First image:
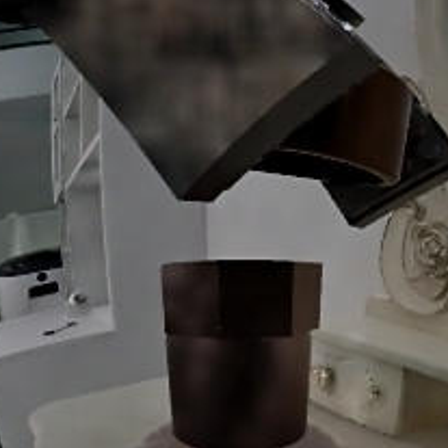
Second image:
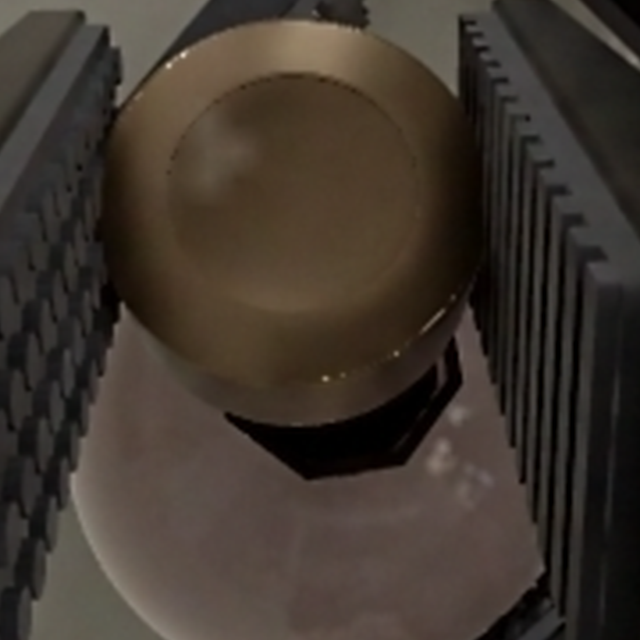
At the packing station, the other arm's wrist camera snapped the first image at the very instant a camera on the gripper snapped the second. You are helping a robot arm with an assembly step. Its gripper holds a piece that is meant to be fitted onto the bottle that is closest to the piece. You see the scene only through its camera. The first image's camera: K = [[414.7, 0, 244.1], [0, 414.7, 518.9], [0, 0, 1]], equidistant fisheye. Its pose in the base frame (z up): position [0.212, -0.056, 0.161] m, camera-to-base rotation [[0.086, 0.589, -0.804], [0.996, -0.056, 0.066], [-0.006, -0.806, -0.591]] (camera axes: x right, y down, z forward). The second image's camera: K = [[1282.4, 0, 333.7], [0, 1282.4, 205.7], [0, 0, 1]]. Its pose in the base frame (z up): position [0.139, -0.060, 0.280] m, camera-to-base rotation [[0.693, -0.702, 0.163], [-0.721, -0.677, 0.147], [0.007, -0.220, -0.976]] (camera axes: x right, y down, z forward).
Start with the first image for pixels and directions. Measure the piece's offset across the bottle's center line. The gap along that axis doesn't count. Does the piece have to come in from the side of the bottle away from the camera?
No
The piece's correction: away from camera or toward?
Away from the camera.
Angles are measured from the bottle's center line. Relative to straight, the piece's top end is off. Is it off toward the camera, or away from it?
toward
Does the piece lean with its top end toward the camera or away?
toward
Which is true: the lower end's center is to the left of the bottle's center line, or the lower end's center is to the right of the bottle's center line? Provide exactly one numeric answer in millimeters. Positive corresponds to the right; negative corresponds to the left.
7.3
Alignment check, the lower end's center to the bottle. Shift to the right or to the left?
Left
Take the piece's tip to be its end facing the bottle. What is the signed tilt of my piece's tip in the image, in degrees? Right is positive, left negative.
-7°
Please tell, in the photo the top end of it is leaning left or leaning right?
right
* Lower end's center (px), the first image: (290, 165)
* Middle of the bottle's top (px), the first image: (237, 259)
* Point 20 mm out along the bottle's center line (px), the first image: (236, 132)
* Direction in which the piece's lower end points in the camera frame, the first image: [-0.11, 0.75, 0.66]
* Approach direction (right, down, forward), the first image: [0.01, 0.81, 0.59]
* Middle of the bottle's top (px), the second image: (338, 351)
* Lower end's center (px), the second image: (297, 254)
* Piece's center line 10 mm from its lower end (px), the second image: (294, 211)
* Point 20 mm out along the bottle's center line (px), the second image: (341, 323)
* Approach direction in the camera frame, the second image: [-0.01, 0.22, 0.98]
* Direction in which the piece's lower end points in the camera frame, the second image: [0.00, 0.36, 0.93]
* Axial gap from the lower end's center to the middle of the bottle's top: 14.3 mm
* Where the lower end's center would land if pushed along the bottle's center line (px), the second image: (301, 282)
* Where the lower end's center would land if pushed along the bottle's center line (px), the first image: (289, 260)
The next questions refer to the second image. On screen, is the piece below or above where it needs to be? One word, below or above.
above
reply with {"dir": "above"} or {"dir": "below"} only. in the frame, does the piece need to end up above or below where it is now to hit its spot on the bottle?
{"dir": "below"}
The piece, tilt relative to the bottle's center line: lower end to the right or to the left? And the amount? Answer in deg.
0 degrees
